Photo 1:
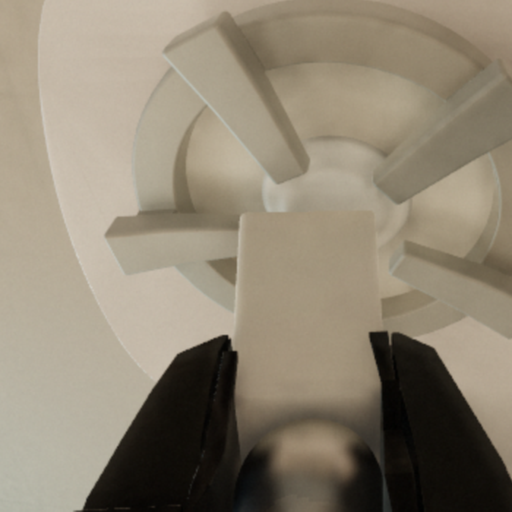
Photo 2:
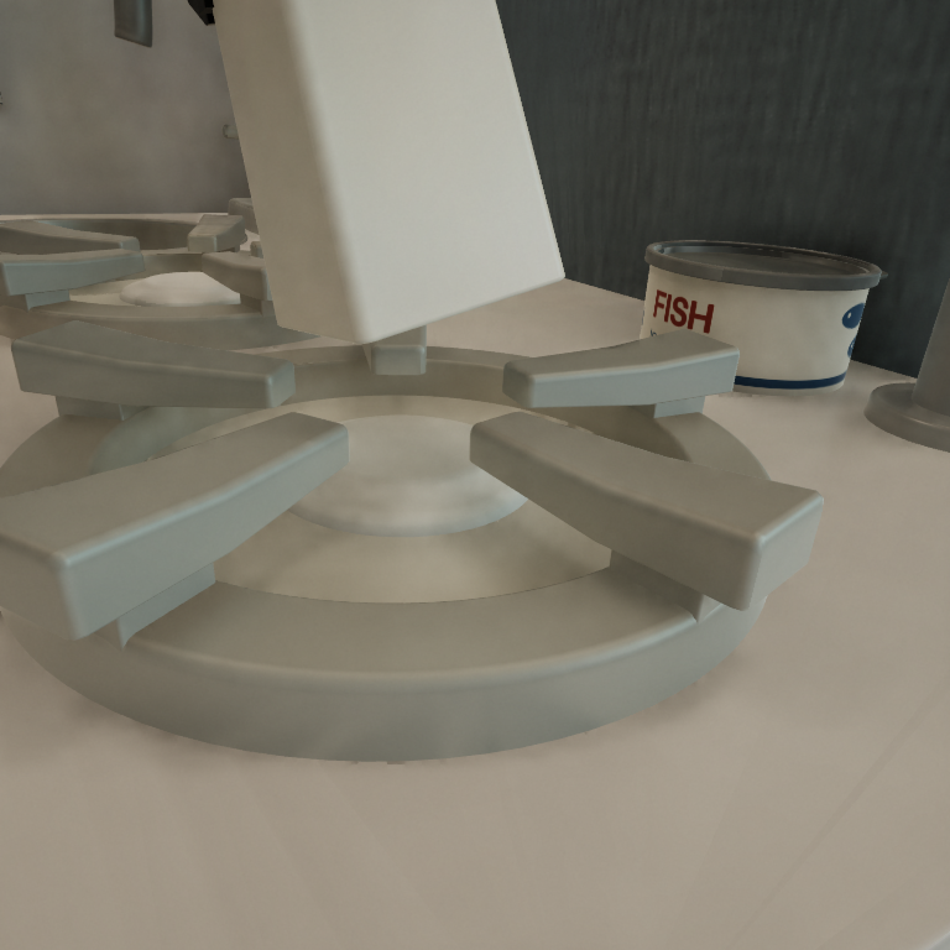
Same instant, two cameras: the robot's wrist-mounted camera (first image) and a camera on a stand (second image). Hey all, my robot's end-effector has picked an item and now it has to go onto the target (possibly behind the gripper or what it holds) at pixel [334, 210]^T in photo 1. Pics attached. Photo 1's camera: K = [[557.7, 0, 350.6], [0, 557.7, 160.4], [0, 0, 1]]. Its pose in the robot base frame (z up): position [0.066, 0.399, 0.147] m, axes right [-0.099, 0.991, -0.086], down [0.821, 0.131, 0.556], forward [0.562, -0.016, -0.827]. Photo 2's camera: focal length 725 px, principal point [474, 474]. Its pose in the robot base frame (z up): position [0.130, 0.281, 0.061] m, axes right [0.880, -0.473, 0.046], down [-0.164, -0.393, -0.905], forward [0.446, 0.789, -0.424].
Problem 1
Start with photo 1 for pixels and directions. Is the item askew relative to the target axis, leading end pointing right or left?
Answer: left
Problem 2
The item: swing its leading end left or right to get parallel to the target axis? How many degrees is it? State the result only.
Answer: right, 7°
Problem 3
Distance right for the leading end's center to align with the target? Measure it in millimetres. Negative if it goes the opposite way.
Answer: 4.2
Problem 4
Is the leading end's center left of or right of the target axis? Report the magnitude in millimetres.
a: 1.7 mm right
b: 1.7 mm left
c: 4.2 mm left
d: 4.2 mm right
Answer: c
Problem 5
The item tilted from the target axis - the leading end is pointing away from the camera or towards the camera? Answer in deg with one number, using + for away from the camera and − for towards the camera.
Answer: 12
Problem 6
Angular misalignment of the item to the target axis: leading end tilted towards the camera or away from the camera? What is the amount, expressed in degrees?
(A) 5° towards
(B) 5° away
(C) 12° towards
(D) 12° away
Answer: D
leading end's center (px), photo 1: [309, 267]
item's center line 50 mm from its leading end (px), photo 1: [309, 412]
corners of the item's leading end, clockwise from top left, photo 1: [239, 211], [375, 209], [371, 317], [247, 321]
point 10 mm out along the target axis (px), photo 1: [330, 231]
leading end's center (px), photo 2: [414, 304]
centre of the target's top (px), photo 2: [403, 444]
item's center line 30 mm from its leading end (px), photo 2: [368, 101]
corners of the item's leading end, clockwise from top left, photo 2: [275, 327], [451, 275], [571, 278], [361, 347]
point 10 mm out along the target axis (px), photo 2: [403, 391]
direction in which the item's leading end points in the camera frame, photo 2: [0.19, 0.90, 0.39]
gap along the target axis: 26.3 mm
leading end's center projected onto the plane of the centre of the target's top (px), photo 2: [413, 452]
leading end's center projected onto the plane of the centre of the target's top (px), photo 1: [321, 208]
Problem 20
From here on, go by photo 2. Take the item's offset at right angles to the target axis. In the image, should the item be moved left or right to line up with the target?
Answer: Left
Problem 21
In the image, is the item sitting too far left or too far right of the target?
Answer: Right
